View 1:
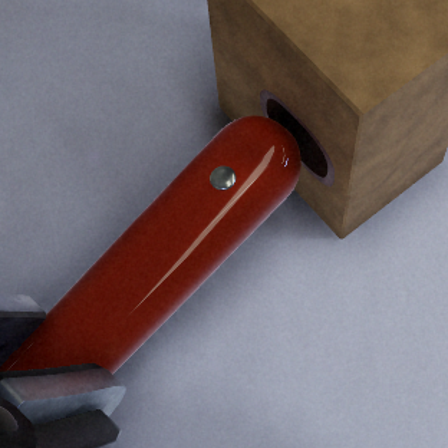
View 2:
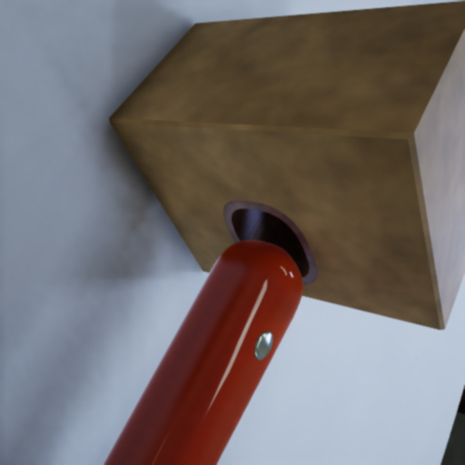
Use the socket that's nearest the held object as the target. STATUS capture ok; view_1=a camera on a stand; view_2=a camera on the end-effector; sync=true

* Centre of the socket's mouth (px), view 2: [270, 244]
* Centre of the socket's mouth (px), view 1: [296, 138]
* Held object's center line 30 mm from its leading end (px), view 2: [192, 405]

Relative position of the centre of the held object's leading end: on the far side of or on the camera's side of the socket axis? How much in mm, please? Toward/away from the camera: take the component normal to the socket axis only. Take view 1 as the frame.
Camera's side, 2.1 mm

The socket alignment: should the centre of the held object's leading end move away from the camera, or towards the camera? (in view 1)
Away
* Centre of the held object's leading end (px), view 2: [277, 249]
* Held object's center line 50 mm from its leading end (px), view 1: [101, 322]

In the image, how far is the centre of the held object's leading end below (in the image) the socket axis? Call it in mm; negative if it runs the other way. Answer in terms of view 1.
-2.4
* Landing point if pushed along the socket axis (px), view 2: [281, 242]
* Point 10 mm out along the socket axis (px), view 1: [256, 166]
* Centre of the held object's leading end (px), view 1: [285, 130]
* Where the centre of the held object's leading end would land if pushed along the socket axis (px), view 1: [292, 126]
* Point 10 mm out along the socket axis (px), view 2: [245, 287]
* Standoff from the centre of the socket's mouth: 1.7 mm

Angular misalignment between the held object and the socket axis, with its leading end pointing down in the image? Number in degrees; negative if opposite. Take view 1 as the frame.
-10

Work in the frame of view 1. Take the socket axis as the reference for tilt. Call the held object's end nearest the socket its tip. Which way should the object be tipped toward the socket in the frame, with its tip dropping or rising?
dropping
